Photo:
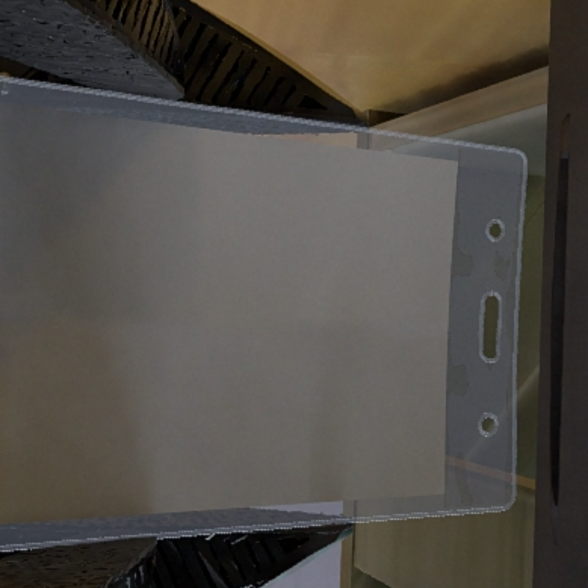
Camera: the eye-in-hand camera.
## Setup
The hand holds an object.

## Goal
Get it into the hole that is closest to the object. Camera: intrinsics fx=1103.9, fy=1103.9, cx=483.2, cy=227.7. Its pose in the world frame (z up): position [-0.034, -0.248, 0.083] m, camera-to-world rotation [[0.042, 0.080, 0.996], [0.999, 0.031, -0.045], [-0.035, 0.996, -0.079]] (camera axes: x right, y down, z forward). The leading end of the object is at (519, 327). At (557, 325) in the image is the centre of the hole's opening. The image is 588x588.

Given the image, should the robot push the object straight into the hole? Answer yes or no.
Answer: No. Swing the object's back end 5° to the far side, pivoting on its leading end. Shift the object 0.7 mm toward the top of the picture. Then push it straight in.
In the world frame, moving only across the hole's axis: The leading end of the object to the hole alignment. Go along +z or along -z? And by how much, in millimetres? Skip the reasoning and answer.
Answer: -z, 0.6 mm
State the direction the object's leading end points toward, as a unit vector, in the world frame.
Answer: [0.59, 0.81, 0.00]
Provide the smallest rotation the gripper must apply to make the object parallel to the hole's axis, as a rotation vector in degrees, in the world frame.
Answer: [0, 0, 5]
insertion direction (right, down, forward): [0.87, 0.07, 0.48]
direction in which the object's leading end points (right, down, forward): [0.83, 0.08, 0.55]
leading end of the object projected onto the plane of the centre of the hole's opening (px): (557, 328)
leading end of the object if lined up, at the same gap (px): (519, 324)
